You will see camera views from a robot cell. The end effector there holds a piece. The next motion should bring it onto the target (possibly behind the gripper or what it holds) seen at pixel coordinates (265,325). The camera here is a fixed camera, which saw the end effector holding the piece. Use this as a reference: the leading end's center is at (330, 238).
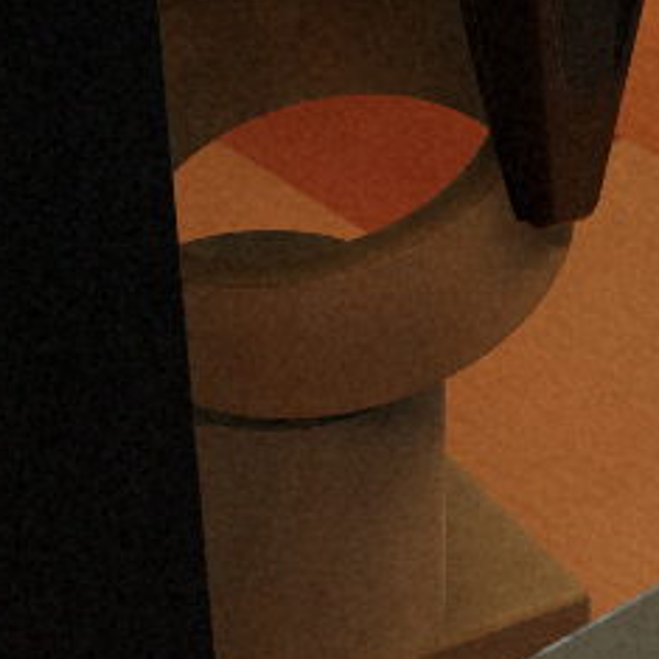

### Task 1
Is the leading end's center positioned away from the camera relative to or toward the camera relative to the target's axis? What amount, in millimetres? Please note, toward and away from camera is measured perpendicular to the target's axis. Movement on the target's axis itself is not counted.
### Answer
4.2 mm away

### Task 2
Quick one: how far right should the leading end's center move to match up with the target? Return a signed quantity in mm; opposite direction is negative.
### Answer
-5.4

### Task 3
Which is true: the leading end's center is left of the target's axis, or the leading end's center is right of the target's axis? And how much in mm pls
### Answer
5.4 mm right

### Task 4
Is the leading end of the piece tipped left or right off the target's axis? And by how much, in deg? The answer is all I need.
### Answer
11 degrees right

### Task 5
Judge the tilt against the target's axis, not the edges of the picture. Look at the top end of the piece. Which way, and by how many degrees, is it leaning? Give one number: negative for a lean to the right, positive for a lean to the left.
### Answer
+11°

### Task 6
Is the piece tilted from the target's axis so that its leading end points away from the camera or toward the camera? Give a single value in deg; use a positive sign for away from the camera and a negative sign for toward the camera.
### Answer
+11

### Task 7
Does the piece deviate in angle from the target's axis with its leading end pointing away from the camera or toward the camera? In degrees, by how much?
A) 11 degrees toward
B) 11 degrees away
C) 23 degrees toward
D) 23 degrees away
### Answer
B

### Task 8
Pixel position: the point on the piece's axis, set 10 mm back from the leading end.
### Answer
(306, 150)

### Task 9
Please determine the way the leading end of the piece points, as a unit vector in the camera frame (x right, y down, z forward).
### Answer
[0.17, 0.67, 0.72]

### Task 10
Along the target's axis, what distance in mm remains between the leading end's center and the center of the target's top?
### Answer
5.4 mm

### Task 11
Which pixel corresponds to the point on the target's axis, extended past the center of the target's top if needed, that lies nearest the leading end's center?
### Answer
(263, 269)
